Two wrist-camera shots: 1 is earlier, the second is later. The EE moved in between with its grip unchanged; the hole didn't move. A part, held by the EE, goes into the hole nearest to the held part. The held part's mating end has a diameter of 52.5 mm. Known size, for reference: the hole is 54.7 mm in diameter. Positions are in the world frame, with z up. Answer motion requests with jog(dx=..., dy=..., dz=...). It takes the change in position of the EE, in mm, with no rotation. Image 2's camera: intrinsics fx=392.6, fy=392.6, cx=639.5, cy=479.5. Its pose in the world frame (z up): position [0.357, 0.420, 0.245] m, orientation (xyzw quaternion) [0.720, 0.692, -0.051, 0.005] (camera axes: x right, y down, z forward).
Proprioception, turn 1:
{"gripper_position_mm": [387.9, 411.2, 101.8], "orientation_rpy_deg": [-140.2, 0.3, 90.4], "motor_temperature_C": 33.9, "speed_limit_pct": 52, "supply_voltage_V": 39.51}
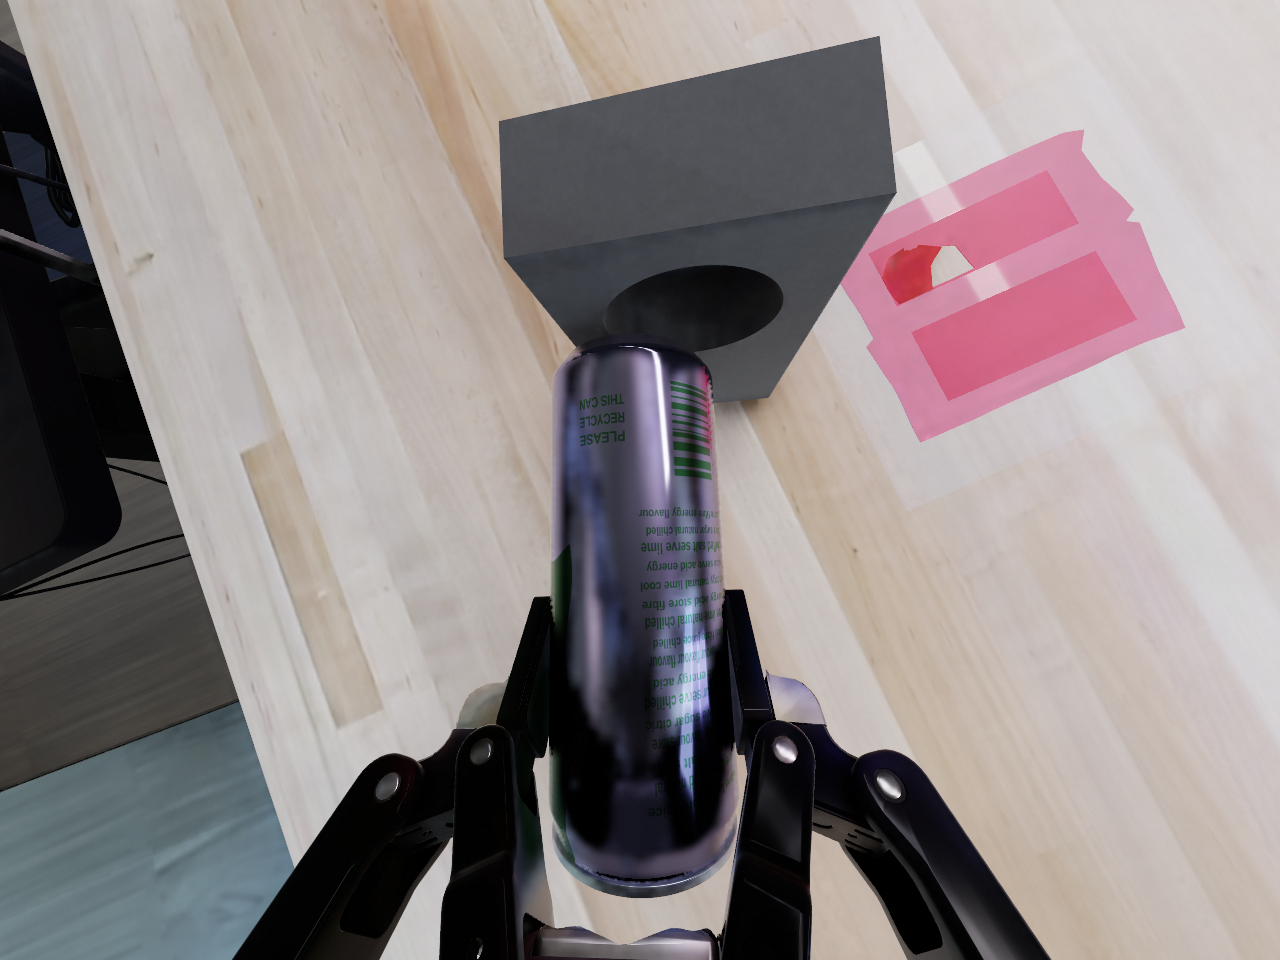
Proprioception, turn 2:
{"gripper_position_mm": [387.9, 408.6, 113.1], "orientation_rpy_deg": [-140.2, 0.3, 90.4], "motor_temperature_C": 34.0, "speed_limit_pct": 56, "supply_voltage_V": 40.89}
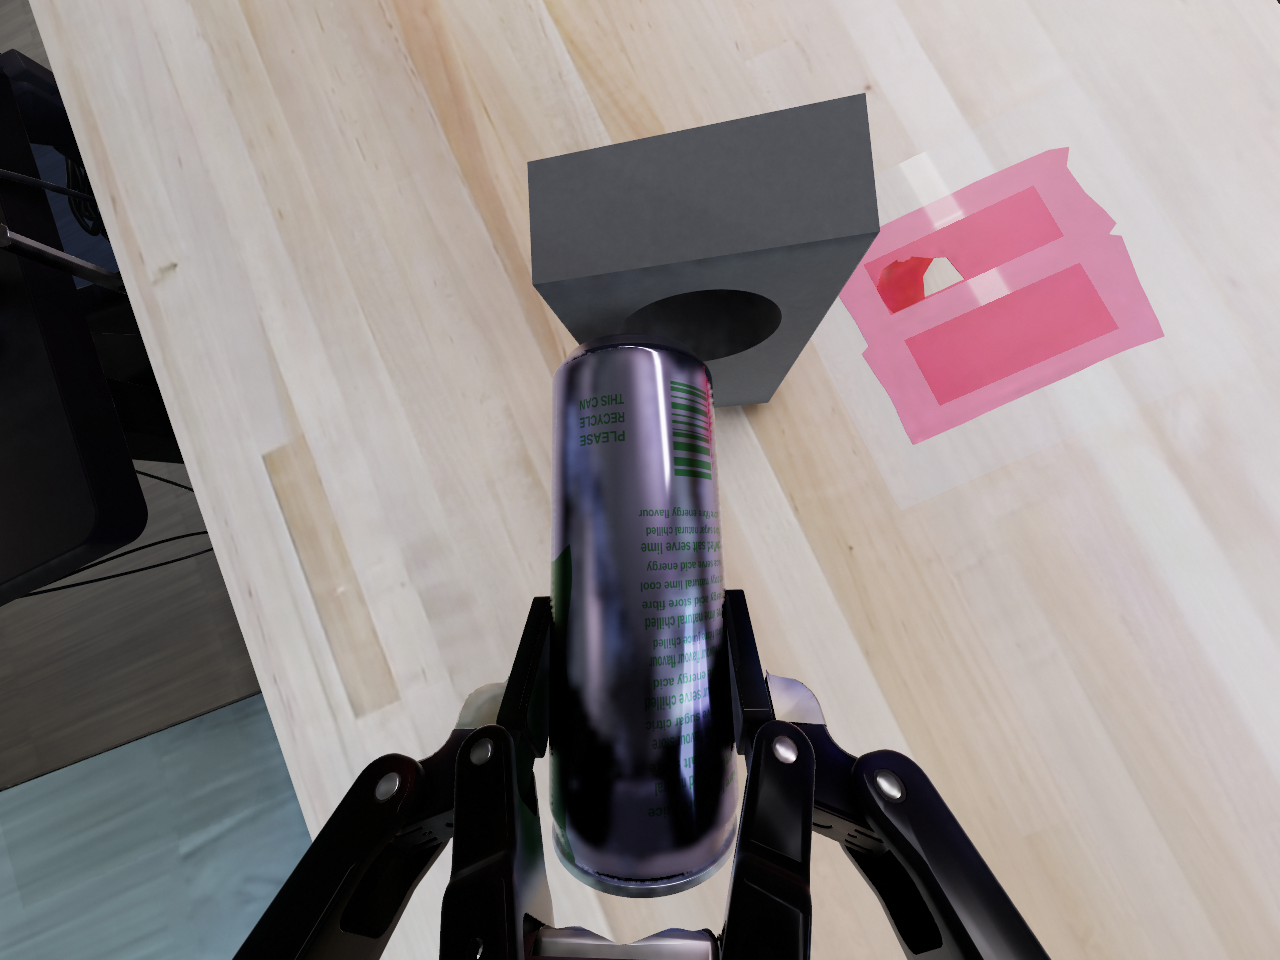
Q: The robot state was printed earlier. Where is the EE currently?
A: [387.9, 408.6, 113.1]
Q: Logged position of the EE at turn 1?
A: [387.9, 411.2, 101.8]
